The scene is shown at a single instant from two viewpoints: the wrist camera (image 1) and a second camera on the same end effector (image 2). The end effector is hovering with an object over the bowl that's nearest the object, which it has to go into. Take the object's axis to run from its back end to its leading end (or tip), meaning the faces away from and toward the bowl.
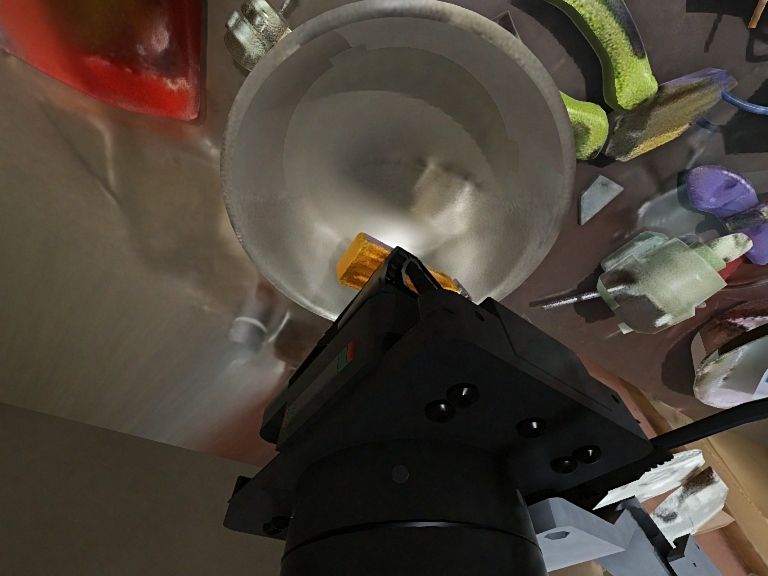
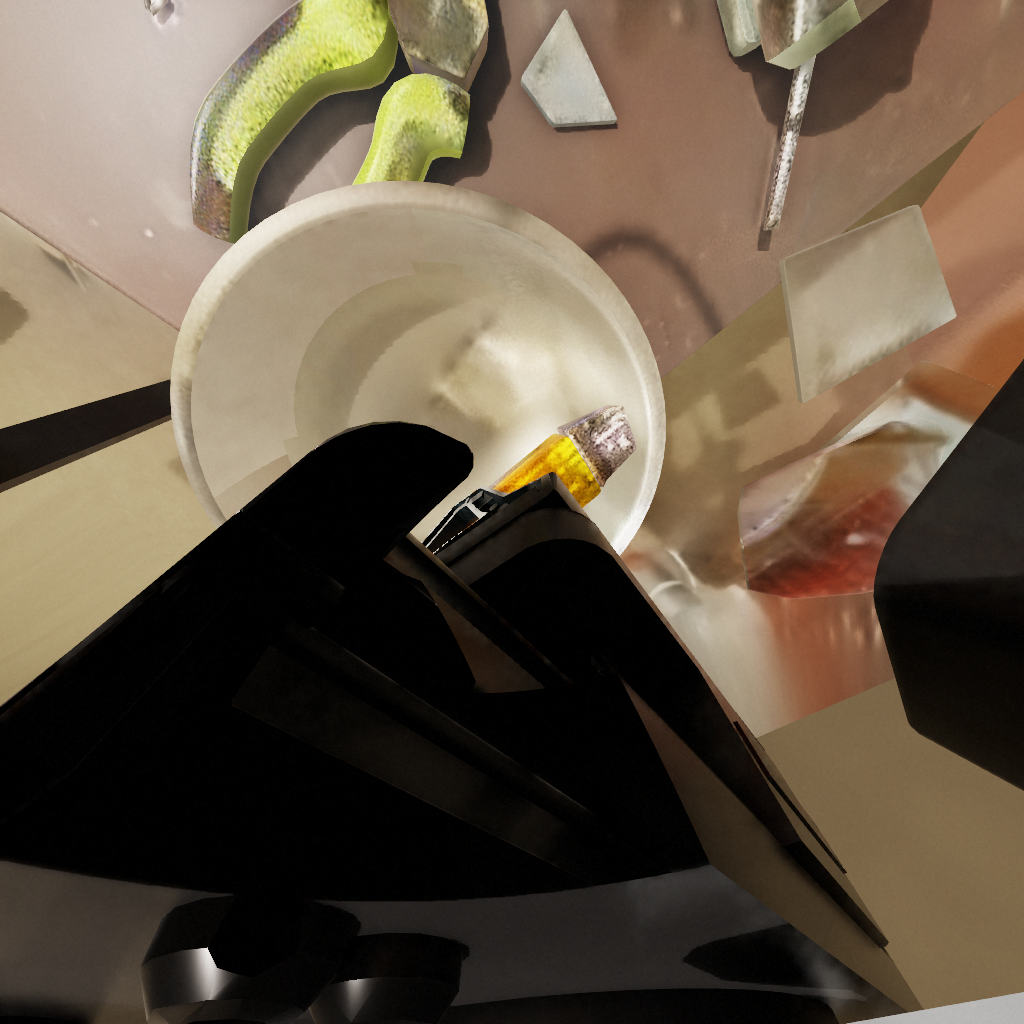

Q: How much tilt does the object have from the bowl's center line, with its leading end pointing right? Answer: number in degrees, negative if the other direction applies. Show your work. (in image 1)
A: Leading end at (411, 279)
10 mm back along its center line: (416, 291)
If it were straight, that would be at (411, 291)
The difference has a component of 5.0 px right
At about 1.95 px/mm, that's 5.0 / 1.95 = 2.6 mm
Its back end leans asin(2.6 / 10) = 15° that way, so its leading end points left
=> -15
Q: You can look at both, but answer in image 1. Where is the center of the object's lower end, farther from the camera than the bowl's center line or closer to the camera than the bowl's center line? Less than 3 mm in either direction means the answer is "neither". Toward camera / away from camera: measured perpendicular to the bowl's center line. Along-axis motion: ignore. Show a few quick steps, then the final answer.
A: Image 1: leading end at (411, 279), bowl at (394, 220)
Image 2: leading end at (526, 496), bowl at (443, 485)
Let g be the gap along the axis, d the offset away from image 1's camera, and s the offset to the right in image 1
s ≈ 7.8 mm
In image 1 it looks 30.8 mm out along the axis: 0.48 g + 0.87 d - 0.04 s = 30.8
In image 2 it looks 29.0 mm across the axis (right is positive): 1.0 d + 0.02 s = 29.0
Solving: g = 12.5 mm, d = 28.8 mm
=> farther
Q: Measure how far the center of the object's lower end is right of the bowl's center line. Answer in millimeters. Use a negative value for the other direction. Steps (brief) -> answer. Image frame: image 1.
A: Leading end at (411, 279), bowl at (394, 220)
Gap along the axis ≈ 12.4 mm
Pushed straight in, it lands at (410, 265)
Its miss has a component of 14.5 px right
Scale that way ≈ 1.86 px/mm
Offset = 14.5 / 1.86 = 7.8 mm
=> 7.8
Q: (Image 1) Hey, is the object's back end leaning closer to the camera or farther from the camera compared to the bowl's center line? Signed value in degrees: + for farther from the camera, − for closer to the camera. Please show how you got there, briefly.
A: Leading end at (411, 279)
10 mm back along its center line: (416, 291)
If it were straight, that would be at (411, 291)
The difference has a component of 0.7 px farther from the camera
At about 1.46 px/mm, that's 0.7 / 1.46 = 0.5 mm
Its back end leans asin(0.5 / 10) = 3° that way, so its leading end points closer to the camera
=> 3
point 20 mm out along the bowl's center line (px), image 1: (394, 241)
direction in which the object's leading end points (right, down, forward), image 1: [-0.23, -0.66, 0.72]
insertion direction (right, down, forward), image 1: [0.03, -0.65, 0.76]
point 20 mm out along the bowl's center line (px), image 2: (439, 513)
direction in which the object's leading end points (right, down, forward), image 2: [-0.20, -0.30, 0.93]
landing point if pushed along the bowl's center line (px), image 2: (522, 481)
